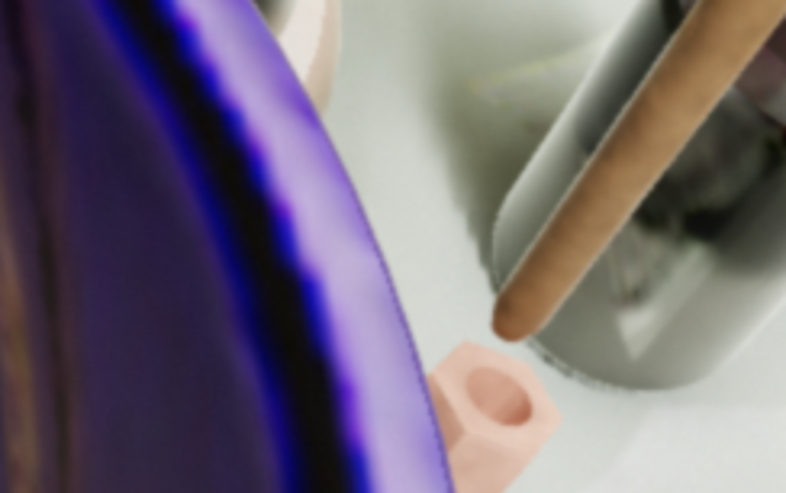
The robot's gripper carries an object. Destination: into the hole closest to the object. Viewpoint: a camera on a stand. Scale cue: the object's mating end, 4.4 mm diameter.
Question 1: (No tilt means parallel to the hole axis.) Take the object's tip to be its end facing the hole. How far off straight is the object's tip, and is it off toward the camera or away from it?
8°, away from the camera

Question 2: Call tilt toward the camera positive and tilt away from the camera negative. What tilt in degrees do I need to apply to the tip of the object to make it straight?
+8°

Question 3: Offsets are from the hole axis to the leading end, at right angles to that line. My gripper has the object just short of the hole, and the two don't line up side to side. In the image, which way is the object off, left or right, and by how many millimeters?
Left, 2.7 mm

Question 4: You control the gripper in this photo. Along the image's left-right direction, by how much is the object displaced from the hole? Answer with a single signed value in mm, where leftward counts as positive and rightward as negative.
+2.7 mm

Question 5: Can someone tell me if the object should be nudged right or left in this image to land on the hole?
It should be nudged right.

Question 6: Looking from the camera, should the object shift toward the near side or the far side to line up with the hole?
Near side

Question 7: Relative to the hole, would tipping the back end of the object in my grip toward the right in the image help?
Yes
